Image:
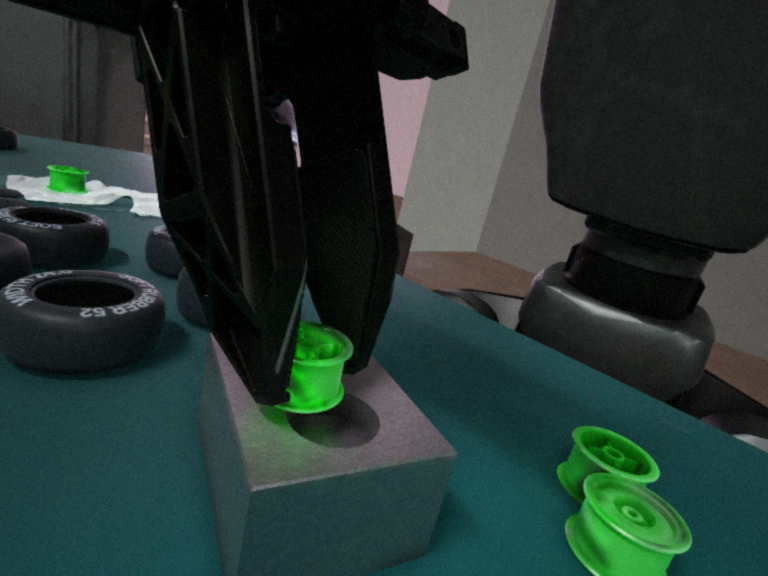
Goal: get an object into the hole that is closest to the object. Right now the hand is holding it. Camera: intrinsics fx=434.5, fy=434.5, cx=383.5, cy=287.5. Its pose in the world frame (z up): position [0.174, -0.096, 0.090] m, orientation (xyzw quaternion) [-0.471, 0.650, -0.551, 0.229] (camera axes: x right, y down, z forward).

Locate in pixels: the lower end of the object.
[300, 387]

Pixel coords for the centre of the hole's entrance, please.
[333, 416]

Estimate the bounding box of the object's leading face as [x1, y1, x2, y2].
[256, 364, 343, 414]

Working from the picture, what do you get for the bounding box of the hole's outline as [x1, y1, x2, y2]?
[286, 389, 379, 447]

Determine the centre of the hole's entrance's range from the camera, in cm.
10.5 cm

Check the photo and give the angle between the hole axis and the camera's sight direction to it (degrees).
55.9

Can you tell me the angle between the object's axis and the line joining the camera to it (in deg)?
57.0

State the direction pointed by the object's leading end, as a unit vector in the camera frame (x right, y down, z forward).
[-0.22, 0.92, 0.32]

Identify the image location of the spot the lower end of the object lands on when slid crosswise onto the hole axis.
[336, 403]

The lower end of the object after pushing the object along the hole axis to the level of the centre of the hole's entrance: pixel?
[298, 399]

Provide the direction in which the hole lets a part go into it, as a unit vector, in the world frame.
[0.00, 0.00, -1.00]

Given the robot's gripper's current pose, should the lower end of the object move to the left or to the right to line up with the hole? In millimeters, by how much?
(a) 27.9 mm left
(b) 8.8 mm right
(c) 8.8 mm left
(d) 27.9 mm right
b

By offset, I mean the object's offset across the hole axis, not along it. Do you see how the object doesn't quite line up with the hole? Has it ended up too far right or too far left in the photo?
It's ended up too far left.

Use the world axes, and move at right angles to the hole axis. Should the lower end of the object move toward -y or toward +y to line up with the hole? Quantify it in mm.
6.2 mm -y

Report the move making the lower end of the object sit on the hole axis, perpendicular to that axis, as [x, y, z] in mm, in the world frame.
[-7.6, -6.2, 0.0]

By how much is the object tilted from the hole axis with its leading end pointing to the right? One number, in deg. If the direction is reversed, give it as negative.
+0.2

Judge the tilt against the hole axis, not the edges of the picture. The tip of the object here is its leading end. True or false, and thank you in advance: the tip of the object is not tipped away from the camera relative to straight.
False

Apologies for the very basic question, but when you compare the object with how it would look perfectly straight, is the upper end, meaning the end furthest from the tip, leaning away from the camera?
No

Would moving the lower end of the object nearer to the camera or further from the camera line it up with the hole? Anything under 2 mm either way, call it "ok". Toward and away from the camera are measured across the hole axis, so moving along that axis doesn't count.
nearer

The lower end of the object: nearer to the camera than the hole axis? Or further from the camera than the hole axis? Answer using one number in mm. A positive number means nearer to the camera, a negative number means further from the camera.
-4.2

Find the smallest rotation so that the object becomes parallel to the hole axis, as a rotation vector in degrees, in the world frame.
[1, 1, 0]

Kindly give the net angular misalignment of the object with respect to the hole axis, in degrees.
1.7
